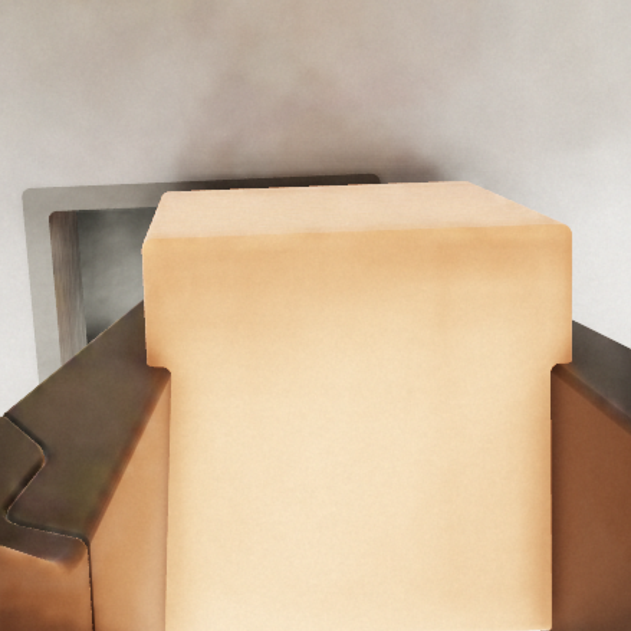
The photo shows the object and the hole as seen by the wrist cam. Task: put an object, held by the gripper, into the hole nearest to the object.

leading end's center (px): (320, 336)
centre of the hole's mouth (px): (209, 349)
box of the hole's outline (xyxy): [47, 198, 361, 490]
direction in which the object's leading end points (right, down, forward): [-0.02, -0.12, 0.99]
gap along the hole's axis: 5 mm
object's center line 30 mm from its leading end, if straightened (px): (349, 458)
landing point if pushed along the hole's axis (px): (317, 322)
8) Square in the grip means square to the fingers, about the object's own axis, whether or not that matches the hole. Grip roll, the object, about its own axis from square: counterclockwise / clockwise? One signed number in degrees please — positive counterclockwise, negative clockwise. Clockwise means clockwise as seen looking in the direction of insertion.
2
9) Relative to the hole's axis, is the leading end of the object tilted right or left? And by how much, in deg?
left, 1 degree
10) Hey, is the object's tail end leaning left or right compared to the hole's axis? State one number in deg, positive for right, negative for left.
1
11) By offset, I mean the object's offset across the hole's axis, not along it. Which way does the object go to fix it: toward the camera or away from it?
Away from the camera, 2 mm.
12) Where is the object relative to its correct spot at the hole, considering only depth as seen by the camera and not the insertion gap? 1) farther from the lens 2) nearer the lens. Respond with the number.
2
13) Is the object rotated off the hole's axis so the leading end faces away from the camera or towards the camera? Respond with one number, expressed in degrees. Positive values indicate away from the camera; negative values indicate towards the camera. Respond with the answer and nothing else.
6
